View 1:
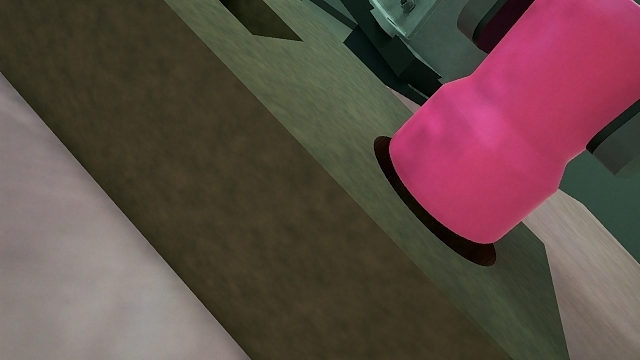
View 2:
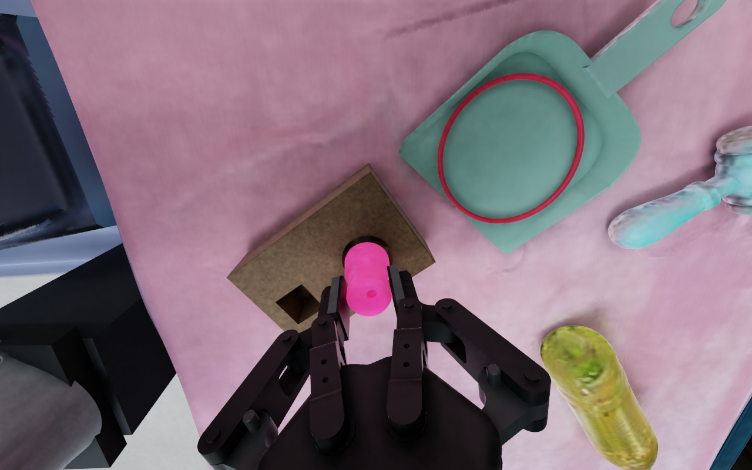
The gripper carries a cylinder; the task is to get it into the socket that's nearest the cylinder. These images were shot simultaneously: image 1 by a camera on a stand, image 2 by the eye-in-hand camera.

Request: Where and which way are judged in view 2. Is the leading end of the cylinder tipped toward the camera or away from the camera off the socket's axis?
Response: toward
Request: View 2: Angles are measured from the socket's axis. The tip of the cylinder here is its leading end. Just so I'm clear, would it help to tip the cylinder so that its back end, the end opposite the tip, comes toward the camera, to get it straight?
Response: Yes
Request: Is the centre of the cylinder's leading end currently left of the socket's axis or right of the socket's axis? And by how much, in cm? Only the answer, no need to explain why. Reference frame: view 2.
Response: left, 0.1 cm
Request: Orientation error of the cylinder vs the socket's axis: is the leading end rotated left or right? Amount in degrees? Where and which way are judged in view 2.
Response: left, 1°
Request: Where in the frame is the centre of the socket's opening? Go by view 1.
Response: (435, 196)
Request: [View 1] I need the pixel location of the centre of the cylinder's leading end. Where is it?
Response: (440, 189)
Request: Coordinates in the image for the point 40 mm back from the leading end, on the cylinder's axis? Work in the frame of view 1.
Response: (589, 51)
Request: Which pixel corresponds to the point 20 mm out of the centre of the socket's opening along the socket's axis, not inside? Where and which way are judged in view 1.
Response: (504, 136)
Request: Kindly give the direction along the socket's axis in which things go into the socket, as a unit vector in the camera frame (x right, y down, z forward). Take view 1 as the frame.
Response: [-0.62, 0.65, 0.43]
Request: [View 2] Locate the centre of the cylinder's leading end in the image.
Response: (366, 260)
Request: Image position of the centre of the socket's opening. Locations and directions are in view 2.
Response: (367, 259)
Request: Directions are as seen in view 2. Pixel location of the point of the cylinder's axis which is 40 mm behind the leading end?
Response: (368, 293)
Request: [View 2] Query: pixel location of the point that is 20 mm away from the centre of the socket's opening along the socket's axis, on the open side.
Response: (368, 272)
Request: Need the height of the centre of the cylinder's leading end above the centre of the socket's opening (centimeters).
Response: 0.2 cm
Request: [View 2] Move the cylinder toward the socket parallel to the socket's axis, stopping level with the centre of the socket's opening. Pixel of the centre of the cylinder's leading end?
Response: (366, 259)
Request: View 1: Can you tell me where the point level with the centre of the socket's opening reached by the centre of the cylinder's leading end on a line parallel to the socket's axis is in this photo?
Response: (434, 194)
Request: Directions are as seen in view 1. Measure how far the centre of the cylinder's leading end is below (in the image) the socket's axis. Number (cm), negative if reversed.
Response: 0.0
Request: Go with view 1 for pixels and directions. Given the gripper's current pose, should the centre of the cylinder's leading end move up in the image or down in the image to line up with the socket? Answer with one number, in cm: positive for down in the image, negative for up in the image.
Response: 0.0
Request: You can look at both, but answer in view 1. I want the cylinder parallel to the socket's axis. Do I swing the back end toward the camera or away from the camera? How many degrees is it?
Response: away, 5°
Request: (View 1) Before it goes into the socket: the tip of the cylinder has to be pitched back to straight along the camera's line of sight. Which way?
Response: Toward the lens
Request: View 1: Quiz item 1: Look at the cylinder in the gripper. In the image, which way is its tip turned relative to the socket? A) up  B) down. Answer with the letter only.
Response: B
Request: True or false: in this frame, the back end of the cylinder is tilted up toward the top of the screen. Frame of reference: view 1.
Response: True
